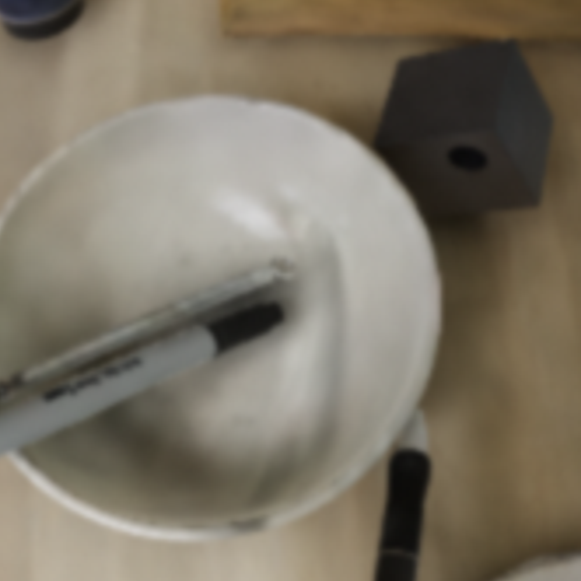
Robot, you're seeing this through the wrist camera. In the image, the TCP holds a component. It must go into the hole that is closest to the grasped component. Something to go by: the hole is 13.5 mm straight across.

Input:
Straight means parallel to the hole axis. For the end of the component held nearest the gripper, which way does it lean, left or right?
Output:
right
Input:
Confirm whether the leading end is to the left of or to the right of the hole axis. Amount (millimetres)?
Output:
right, 1.5 mm
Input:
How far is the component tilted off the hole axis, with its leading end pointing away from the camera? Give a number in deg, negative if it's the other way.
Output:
13
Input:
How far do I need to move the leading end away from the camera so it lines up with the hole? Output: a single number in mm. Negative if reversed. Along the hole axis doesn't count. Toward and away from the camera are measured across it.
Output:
4.1
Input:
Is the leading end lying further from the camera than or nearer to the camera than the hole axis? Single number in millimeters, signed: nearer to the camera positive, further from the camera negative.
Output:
4.1
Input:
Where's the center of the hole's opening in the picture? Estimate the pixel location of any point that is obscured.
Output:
[467, 158]
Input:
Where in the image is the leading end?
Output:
[417, 411]
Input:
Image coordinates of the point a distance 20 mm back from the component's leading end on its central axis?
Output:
[409, 473]
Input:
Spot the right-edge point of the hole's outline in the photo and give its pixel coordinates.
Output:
[487, 162]
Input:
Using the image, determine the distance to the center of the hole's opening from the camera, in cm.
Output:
28.1 cm
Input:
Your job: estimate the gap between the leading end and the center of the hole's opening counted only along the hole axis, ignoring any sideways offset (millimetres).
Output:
92.9 mm
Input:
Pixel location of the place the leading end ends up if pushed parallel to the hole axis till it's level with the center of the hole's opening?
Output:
[473, 152]
